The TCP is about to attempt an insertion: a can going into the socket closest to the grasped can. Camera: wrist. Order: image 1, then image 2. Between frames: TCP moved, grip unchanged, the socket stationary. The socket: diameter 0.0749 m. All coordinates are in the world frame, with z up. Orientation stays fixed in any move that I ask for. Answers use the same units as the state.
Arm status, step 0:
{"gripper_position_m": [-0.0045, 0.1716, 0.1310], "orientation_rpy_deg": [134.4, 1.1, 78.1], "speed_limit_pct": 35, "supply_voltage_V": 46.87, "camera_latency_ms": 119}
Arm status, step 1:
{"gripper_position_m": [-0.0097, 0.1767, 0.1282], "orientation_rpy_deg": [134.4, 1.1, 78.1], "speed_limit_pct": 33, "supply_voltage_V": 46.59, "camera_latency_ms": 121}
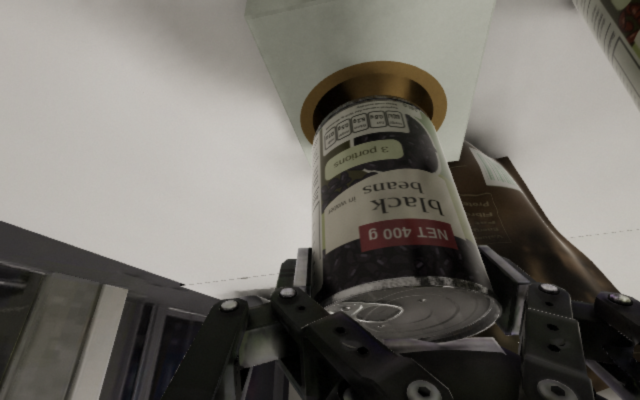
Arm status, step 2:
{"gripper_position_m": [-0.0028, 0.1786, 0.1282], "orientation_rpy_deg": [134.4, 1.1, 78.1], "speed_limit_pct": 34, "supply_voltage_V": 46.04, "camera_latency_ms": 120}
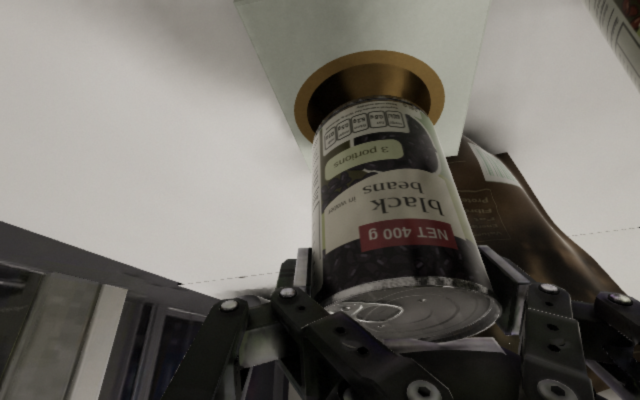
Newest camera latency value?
120 ms

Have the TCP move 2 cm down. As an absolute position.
[-0.0028, 0.1786, 0.1082]
